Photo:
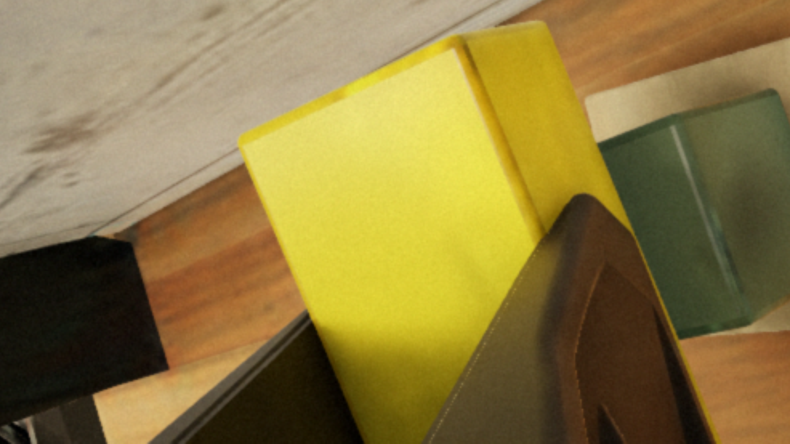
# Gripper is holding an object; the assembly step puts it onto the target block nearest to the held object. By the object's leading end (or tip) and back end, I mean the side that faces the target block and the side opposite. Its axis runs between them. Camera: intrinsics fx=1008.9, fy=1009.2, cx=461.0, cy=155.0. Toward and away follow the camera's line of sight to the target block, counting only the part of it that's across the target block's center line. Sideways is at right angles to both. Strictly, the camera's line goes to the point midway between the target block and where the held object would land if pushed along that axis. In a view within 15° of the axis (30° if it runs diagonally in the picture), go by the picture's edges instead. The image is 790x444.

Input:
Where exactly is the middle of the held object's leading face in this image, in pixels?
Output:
[536, 276]
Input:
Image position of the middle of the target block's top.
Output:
[622, 245]
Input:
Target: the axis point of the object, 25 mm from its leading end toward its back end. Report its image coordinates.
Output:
[466, 341]
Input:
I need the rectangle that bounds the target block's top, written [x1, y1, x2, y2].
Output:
[510, 110, 753, 364]
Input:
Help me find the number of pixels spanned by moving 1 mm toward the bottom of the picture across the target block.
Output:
7.4
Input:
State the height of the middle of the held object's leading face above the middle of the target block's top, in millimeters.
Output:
14.1 mm
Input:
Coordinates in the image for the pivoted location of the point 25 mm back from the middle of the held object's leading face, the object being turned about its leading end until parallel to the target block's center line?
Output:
[398, 332]
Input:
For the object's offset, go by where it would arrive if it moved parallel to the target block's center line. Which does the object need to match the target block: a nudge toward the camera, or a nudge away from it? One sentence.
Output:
It needs a nudge toward the camera.
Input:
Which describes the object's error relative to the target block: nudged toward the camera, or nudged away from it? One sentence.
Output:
It's nudged away from the camera.
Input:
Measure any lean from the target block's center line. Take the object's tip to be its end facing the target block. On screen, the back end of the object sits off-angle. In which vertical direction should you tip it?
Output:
Up
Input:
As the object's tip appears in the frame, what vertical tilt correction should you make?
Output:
Tip tilted down
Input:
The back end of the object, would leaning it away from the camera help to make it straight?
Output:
Yes
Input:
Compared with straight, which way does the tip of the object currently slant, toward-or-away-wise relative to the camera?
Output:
Away from the camera
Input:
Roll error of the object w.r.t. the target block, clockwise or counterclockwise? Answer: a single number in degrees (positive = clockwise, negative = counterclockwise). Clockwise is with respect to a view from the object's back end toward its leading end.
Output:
0
